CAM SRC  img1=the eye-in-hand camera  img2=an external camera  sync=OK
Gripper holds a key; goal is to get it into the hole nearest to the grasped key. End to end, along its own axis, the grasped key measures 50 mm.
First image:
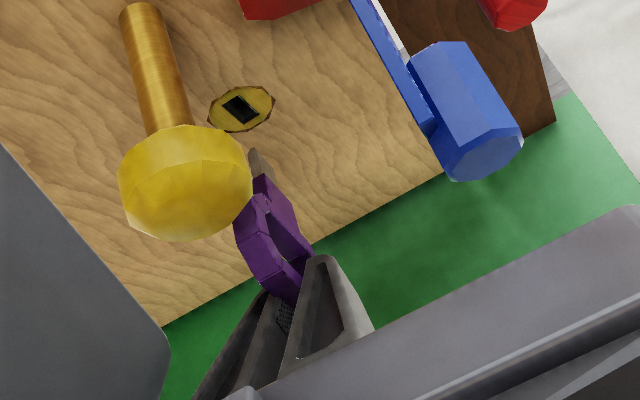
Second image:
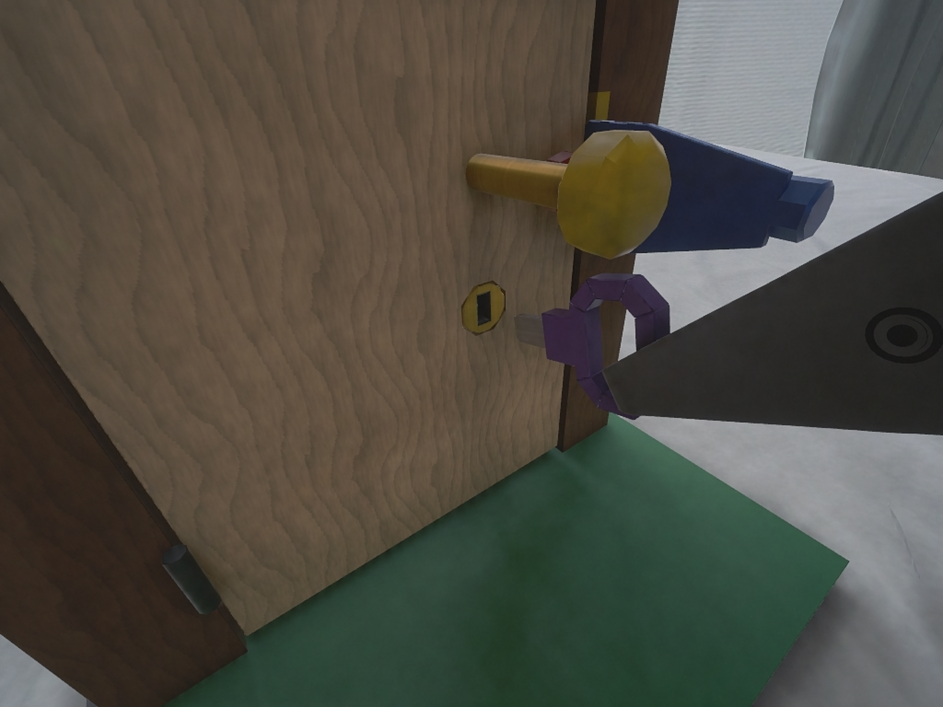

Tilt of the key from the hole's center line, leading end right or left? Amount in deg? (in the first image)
4° right
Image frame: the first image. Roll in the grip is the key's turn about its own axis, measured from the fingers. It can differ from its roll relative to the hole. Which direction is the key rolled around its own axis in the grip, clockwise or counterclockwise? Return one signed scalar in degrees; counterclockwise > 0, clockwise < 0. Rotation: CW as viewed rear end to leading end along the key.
0
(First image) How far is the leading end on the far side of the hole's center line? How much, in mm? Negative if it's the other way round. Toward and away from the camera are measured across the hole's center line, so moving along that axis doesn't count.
0
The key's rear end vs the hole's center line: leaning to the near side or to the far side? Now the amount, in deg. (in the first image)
15° to the near side
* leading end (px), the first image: (258, 156)
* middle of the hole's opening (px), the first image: (240, 110)
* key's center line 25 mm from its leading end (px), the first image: (275, 220)
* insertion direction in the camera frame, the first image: [-0.33, -0.81, 0.49]
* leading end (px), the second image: (516, 326)
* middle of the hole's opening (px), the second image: (483, 308)
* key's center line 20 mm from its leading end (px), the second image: (563, 336)
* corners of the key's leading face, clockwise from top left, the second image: (511, 315), (517, 313), (521, 338), (515, 340)
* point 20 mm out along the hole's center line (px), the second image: (521, 331)
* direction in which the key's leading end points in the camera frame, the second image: [-0.57, -0.18, 0.80]
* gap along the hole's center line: 17 mm
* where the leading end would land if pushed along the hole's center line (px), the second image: (484, 308)
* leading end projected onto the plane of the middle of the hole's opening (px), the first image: (241, 109)
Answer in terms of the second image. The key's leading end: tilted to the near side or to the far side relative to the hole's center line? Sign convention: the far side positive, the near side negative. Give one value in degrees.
9
